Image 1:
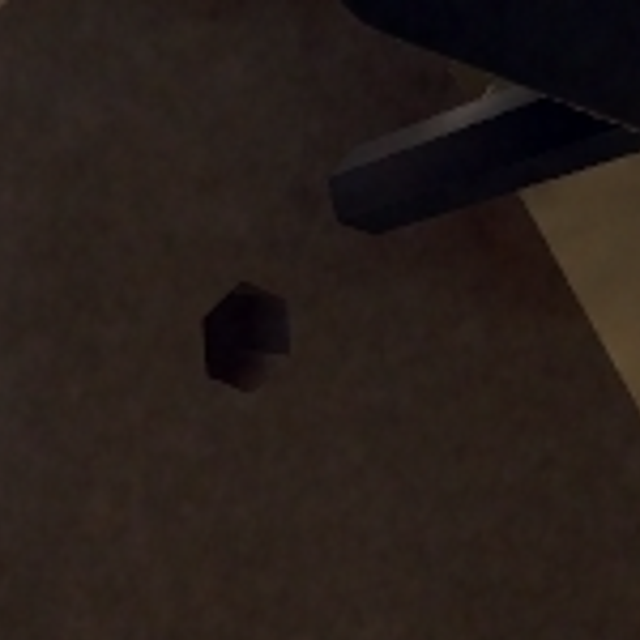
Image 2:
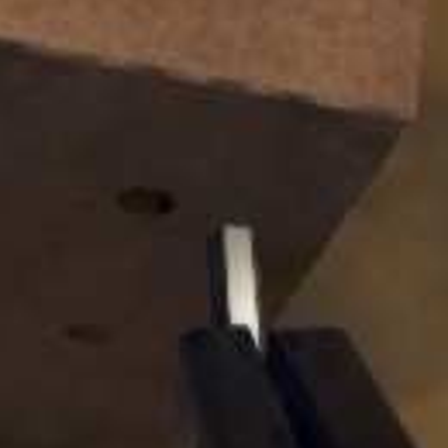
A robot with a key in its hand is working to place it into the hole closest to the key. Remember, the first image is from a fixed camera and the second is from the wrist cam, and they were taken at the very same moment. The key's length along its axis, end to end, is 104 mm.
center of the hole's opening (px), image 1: [246, 338]
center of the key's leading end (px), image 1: [362, 192]
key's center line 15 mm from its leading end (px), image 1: [524, 135]
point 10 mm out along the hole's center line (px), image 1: [346, 355]
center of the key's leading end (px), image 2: [232, 237]
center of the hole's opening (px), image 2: [145, 201]
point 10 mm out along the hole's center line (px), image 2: [134, 285]
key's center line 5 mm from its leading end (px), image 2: [234, 276]
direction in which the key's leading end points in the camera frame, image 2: [0.04, -0.80, 0.60]
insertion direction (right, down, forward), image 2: [0.16, -0.90, 0.41]
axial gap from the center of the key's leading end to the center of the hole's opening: 4.4 mm
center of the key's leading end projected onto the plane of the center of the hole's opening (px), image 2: [236, 200]
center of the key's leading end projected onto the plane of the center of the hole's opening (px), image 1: [317, 189]
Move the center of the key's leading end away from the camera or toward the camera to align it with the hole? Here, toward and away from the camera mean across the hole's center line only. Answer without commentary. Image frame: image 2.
away
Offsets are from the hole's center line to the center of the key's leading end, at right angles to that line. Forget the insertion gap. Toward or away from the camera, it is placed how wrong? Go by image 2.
Too much toward the camera
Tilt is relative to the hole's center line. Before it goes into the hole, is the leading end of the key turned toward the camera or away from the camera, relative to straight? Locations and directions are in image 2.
away
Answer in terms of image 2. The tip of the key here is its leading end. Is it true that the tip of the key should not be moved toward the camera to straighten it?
No
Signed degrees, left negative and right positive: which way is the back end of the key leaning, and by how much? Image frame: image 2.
+8°
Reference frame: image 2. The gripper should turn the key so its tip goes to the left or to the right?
So the tip goes to the right.
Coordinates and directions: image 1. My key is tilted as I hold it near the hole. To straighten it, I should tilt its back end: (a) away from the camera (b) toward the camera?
a
